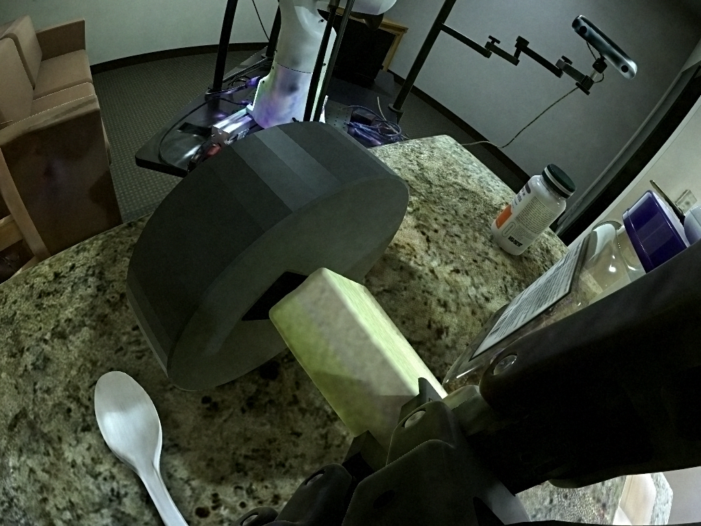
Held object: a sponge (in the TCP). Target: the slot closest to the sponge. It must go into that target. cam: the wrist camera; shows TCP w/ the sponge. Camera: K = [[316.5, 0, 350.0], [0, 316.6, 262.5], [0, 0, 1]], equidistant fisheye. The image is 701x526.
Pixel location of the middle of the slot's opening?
(303,299)

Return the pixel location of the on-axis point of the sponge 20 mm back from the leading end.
(357,337)

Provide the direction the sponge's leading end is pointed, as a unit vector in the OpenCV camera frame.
[-0.59, -0.77, 0.25]

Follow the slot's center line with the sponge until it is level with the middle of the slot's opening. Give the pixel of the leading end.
(314,281)

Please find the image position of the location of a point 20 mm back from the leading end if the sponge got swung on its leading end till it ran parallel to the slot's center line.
(362,333)

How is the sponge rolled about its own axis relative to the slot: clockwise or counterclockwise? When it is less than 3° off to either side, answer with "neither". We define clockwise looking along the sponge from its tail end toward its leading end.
neither

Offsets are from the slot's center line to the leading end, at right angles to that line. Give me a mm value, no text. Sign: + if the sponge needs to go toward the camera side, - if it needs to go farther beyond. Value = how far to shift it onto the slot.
-7.6

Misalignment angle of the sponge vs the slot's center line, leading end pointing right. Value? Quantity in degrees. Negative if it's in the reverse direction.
6

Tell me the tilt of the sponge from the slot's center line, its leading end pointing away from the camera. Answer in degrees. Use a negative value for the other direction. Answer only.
-1
